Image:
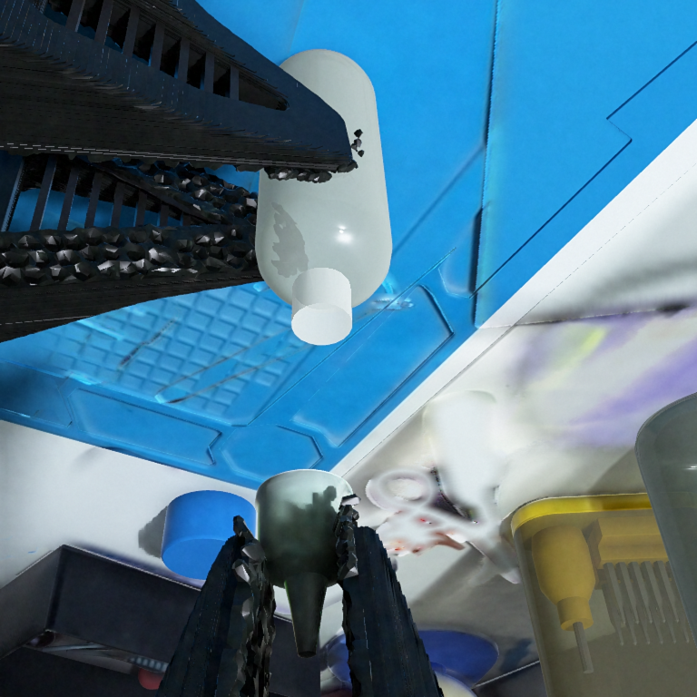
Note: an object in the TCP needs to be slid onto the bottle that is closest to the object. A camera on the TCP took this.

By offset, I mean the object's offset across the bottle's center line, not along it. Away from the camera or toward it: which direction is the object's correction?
Toward the camera.
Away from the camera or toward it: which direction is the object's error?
Away from the camera.
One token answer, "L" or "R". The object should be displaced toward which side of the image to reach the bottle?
R
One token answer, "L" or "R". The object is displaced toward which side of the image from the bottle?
L
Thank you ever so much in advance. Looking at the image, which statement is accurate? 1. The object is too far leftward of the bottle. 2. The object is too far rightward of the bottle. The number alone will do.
1
